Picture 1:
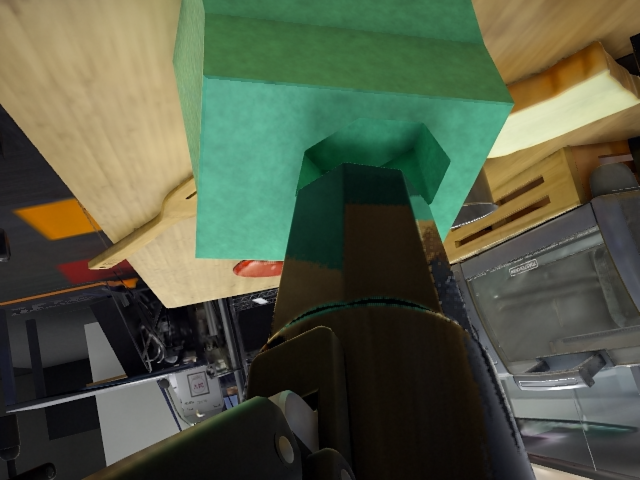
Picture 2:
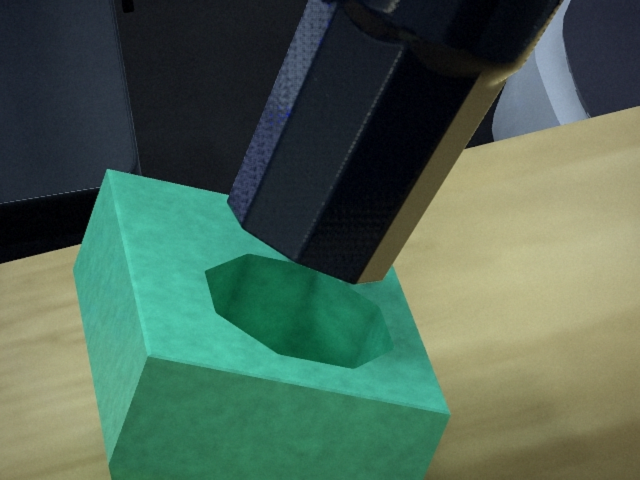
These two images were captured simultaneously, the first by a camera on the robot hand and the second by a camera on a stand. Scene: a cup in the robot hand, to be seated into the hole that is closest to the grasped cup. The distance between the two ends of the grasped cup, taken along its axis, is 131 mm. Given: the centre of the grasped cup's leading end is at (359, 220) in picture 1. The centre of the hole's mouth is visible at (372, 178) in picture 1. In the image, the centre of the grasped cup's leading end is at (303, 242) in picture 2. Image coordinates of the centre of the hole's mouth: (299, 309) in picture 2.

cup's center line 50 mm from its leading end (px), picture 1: (365, 314)
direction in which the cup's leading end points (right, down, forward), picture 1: [0.01, -0.63, 0.78]
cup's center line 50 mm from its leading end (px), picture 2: (375, 102)
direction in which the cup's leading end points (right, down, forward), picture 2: [-0.44, 0.86, 0.25]
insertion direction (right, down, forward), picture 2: [-0.32, 0.84, 0.44]
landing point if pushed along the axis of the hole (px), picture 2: (283, 294)
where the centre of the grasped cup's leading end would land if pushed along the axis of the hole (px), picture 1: (352, 184)
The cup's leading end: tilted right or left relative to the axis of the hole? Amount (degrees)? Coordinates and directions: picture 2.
left, 5.8°
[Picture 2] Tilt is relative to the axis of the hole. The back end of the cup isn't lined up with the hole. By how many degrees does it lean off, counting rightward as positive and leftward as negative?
+5.8°
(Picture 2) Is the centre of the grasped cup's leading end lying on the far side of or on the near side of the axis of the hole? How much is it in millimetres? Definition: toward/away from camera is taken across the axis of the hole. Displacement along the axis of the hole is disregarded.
far side, 5.7 mm
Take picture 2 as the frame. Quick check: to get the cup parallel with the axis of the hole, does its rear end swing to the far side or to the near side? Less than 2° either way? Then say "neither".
near side
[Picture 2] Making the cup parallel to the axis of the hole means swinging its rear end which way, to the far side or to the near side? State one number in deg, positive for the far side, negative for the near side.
-11.4
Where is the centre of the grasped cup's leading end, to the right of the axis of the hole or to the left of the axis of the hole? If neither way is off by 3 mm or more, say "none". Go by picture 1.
left
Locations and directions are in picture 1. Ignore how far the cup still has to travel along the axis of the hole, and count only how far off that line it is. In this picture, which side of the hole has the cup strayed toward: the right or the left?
It has strayed toward the left.
